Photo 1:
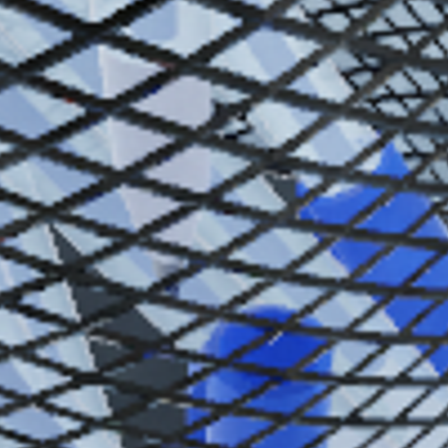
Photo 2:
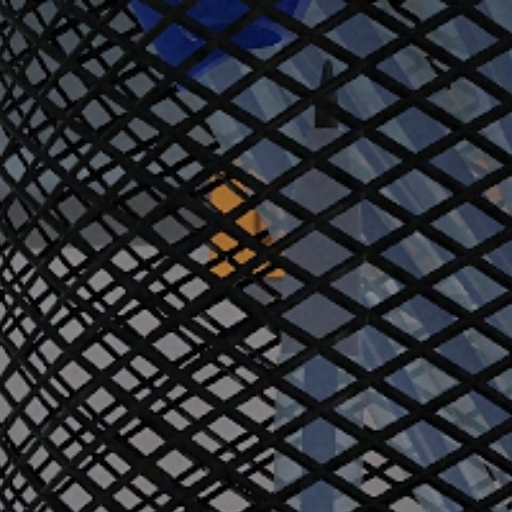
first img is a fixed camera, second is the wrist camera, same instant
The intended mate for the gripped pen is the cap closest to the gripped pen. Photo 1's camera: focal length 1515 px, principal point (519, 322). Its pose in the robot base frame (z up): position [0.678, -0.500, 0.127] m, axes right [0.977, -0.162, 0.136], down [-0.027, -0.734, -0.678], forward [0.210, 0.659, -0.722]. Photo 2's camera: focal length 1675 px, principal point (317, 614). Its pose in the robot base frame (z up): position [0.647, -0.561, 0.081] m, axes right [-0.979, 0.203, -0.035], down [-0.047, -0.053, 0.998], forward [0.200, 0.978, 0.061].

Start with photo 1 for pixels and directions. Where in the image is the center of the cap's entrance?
(270, 348)

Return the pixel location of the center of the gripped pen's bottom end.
(171, 305)

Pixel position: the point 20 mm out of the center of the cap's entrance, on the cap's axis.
(276, 142)

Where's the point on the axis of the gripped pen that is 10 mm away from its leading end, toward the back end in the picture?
(165, 205)

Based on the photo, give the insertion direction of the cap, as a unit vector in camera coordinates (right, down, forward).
[-0.14, 0.68, 0.72]

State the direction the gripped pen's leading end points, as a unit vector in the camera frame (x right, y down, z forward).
[-0.13, 0.68, 0.72]

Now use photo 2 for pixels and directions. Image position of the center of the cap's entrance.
(236, 35)

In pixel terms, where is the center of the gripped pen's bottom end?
(328, 60)

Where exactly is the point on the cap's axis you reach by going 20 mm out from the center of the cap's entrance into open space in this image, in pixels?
(228, 278)

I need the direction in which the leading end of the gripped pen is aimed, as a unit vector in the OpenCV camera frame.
[0.03, -1.00, -0.06]

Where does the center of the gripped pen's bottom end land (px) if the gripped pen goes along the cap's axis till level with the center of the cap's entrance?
(328, 45)

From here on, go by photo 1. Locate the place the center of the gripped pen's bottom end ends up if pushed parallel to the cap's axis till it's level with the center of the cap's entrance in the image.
(171, 316)

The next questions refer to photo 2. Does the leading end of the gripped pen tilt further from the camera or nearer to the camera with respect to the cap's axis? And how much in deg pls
0 degrees

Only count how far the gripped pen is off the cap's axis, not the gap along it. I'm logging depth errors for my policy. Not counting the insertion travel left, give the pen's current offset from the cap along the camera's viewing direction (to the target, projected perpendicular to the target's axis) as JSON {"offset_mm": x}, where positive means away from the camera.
{"offset_mm": 1.7}

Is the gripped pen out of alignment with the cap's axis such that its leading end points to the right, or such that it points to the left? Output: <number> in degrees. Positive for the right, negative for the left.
-1
